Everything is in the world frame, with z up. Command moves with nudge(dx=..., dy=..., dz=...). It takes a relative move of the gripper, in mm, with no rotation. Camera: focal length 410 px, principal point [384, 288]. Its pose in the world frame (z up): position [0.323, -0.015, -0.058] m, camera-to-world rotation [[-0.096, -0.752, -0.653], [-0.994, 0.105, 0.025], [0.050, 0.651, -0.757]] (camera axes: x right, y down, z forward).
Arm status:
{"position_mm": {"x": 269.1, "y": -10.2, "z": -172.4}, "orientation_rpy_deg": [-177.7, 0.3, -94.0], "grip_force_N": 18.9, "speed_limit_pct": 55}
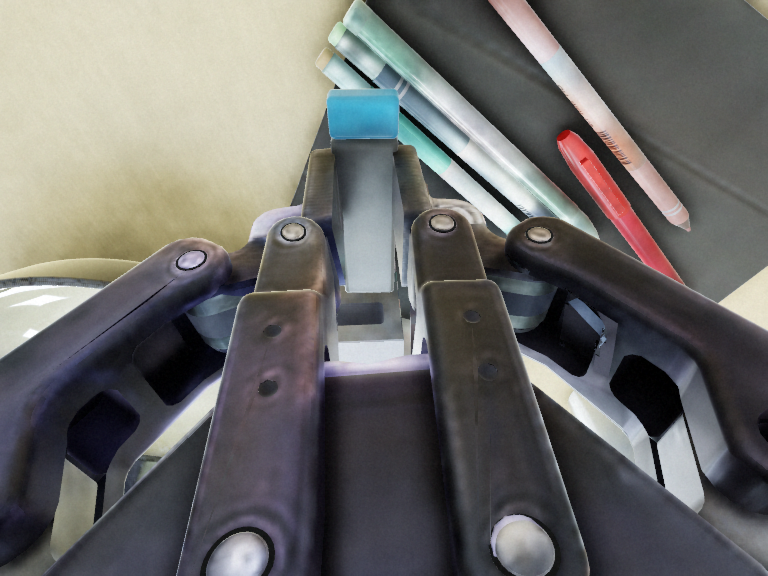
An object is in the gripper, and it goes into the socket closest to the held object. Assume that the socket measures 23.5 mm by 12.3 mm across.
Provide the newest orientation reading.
[-177.7, 0.3, -94.0]
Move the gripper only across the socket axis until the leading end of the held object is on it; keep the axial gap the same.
nudge(dx=0.6, dy=6.5, dz=1.8)
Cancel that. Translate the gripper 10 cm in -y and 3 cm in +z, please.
nudge(dx=0.0, dy=-100.0, dz=30.0)
